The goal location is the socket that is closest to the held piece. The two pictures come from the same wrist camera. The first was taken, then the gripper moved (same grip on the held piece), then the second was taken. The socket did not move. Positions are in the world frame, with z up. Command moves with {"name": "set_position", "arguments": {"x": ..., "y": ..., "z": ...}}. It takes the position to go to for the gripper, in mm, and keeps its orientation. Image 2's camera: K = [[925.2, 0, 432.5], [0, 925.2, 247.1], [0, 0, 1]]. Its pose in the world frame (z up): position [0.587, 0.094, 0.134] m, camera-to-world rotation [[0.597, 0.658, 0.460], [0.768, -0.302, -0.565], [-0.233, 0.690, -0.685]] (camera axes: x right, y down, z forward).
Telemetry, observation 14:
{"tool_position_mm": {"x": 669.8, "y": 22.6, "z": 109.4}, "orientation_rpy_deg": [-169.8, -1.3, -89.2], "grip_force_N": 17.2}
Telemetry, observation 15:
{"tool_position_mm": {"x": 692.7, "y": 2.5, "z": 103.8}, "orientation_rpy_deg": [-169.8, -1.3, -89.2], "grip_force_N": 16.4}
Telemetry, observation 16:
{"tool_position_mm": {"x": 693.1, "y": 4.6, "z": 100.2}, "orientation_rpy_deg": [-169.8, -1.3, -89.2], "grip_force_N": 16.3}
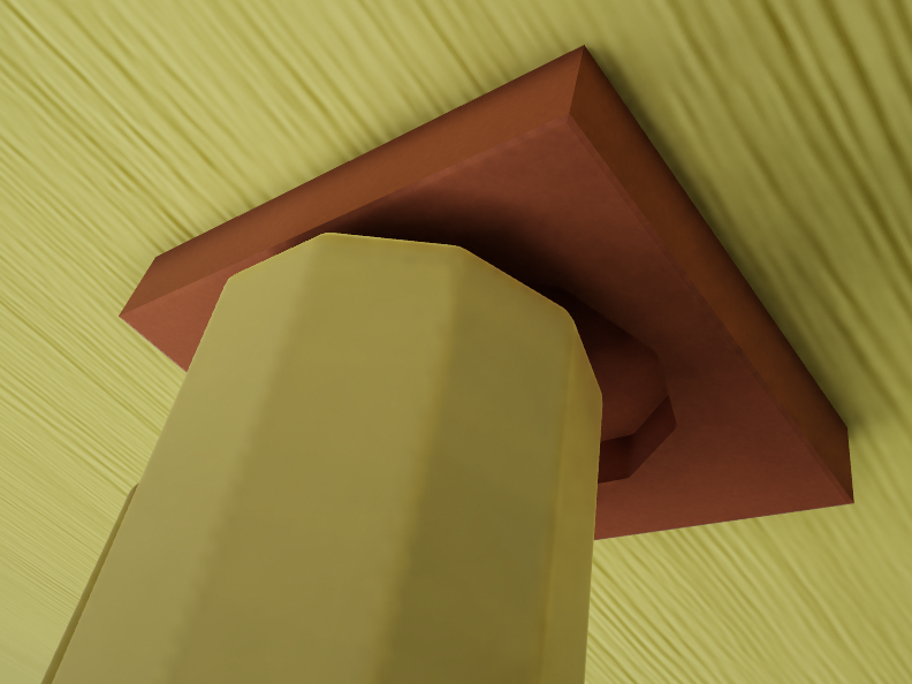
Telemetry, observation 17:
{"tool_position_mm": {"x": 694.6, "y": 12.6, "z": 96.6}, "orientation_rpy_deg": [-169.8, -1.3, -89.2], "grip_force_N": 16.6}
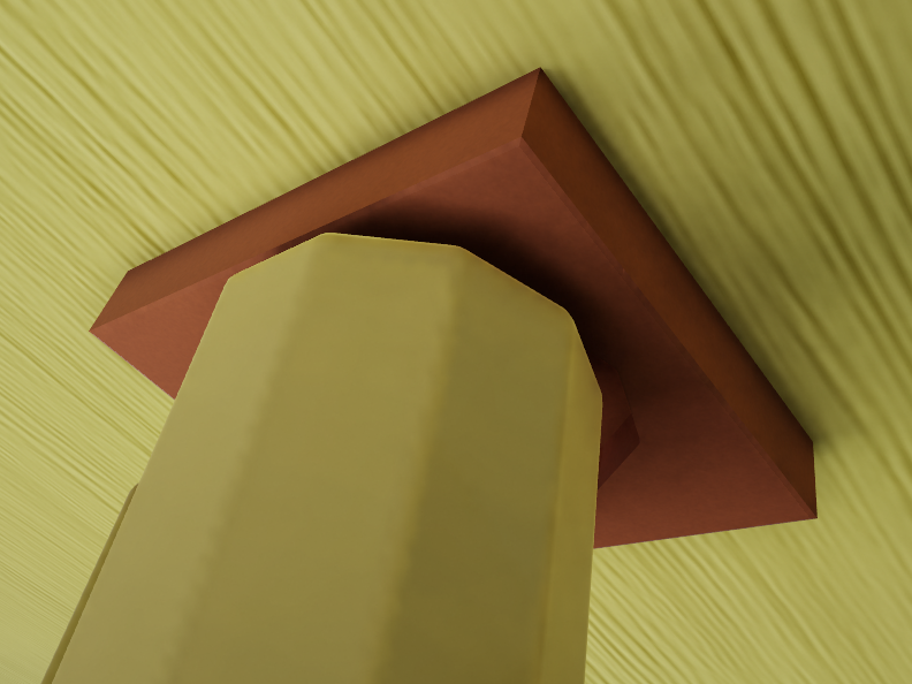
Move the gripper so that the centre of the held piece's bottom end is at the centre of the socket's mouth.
{"name": "set_position", "arguments": {"x": 722.1, "y": 4.4, "z": 87.9}}
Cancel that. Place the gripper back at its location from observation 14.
{"name": "set_position", "arguments": {"x": 669.8, "y": 22.6, "z": 109.4}}
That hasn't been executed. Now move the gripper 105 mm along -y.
{"name": "set_position", "arguments": {"x": 694.6, "y": -92.4, "z": 96.6}}
